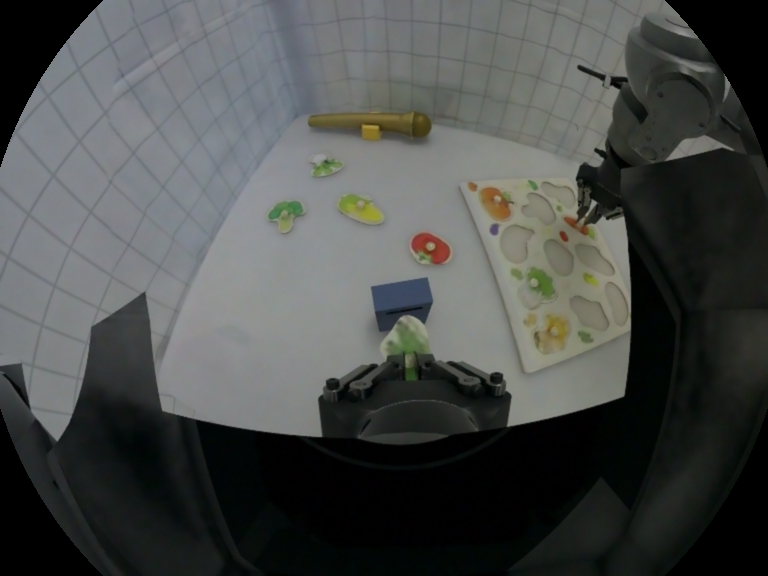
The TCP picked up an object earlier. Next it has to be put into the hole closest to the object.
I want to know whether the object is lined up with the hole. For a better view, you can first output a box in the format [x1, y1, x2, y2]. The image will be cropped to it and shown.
[360, 250, 490, 380]
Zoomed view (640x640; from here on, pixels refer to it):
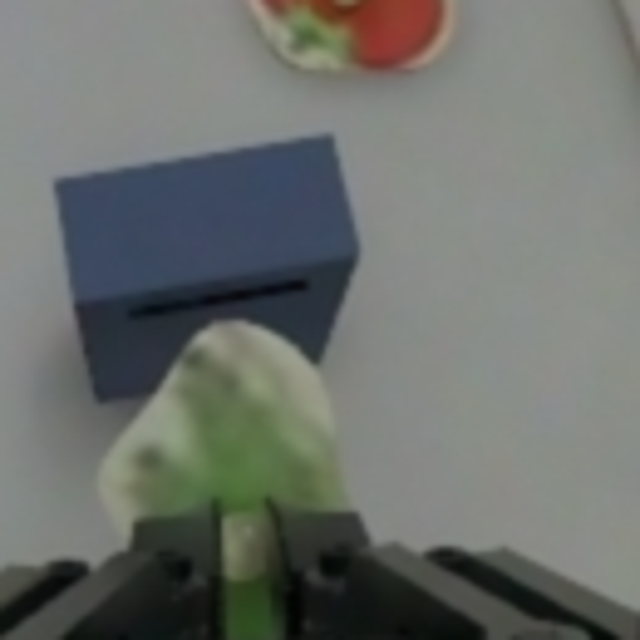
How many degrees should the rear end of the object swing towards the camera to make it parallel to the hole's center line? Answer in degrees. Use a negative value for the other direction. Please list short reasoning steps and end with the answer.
If it were straight, the object would be seen about 74° from end-on
It's seen about 84° from end-on
Its rear end leans 84 - 74 = 10° away from the camera, so its leading end points towards the camera
=> +10
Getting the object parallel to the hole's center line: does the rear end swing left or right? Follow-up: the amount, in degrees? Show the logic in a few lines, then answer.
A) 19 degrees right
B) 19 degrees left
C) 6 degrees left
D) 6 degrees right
Leading end at (229,322)
50 mm back along its center line: (251,597)
If it were straight, that would be at (281,593)
The difference has a component of 30.5 px left
At about 5.71 px/mm, that's 30.5 / 5.71 = 5.3 mm
Its rear end leans asin(5.3 / 50) = 6° that way, so its leading end points right
=> D
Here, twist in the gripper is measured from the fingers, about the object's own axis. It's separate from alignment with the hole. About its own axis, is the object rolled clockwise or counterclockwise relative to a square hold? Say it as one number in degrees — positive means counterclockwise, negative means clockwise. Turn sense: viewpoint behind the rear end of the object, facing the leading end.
+8
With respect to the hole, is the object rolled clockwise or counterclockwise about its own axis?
Counterclockwise
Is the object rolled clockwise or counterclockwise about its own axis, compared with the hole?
Counterclockwise
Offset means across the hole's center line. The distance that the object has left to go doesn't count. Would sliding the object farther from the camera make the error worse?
No
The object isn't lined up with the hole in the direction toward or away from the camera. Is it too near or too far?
Too near
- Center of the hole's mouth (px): (220,299)
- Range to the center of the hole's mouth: 26.9 cm
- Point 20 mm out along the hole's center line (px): (239,396)
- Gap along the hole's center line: 10.6 mm
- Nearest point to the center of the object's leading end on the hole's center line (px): (230,349)
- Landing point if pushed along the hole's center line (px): (218,268)
